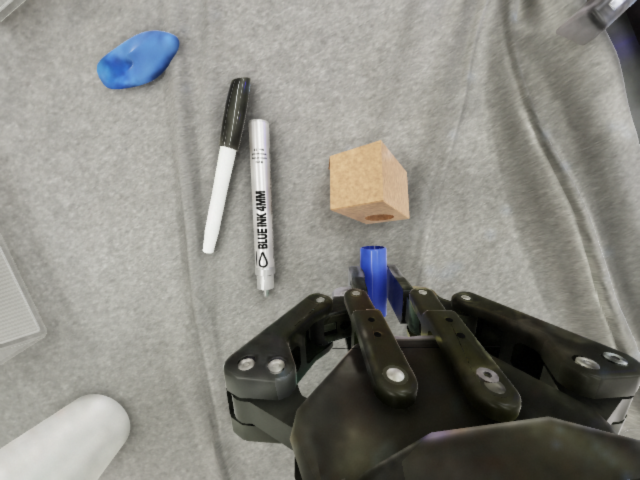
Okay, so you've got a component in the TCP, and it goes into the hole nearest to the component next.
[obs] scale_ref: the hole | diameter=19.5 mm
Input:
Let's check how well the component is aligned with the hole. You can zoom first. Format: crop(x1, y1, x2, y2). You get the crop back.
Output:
crop(310, 210, 440, 340)
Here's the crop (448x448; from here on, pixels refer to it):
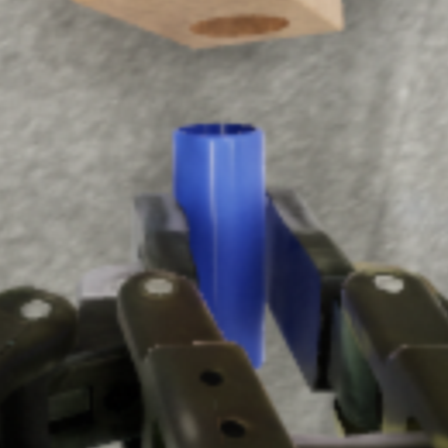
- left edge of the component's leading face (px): (172, 129)
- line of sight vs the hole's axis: 78 deg
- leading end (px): (217, 129)
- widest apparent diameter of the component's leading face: 91 px
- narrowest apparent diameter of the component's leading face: 13 px
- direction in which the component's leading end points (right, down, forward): [-0.04, -0.99, -0.11]
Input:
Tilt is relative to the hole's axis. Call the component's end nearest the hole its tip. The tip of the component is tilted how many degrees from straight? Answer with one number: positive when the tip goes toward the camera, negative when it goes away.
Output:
+14°
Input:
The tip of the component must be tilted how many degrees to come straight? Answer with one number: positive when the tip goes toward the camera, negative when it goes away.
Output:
-14°
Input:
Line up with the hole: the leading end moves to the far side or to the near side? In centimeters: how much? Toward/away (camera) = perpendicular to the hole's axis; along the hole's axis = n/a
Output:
Unclear from this view: somewhere between 0.70 cm to the near side and 0.60 cm to the far side. I'd look again from closer, or from another side.
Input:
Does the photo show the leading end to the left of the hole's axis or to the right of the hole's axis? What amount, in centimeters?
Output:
left, 0.48 cm
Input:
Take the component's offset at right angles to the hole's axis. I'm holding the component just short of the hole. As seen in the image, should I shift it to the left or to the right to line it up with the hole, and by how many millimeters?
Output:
To the right, 4.8 mm
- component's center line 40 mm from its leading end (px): (220, 328)
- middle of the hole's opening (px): (238, 26)
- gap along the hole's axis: 2.04 cm
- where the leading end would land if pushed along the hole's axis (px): (213, 25)
